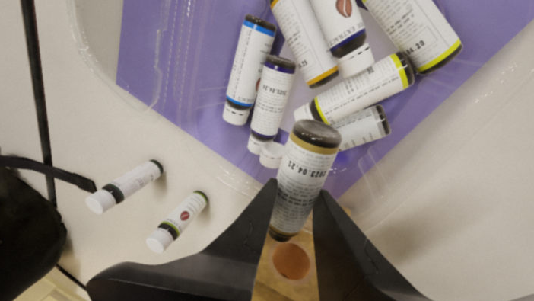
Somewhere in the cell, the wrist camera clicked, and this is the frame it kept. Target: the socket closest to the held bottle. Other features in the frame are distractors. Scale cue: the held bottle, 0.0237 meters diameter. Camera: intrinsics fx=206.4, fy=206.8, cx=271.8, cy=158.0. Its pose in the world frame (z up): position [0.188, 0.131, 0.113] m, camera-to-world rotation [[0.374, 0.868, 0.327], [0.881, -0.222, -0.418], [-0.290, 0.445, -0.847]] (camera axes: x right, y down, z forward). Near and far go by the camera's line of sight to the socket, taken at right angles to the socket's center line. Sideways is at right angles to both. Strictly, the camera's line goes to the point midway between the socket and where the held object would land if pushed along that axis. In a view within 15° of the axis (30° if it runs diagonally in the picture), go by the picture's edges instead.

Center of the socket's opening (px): [291, 259]
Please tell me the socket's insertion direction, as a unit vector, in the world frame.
[0.81, -0.59, 0.00]
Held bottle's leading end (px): [280, 230]
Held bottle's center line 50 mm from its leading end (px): [305, 164]
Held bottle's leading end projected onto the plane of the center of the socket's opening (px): [271, 255]
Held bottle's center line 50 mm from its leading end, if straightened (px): [304, 164]
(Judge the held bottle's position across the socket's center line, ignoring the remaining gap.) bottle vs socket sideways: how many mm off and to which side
13.5 mm, left
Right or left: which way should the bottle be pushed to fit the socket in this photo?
It should be pushed to the right.
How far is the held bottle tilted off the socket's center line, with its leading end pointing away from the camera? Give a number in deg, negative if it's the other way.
-1
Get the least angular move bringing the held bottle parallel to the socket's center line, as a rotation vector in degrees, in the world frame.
[1, 1, 0]
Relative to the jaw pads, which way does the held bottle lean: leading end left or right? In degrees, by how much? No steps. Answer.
Left, 1°
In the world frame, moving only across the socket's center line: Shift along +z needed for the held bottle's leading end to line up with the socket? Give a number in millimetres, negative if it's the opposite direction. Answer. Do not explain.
-2.9
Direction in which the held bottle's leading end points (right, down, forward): [-0.23, 0.84, 0.50]
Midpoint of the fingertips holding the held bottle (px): [293, 190]
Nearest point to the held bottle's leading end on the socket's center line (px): [302, 236]
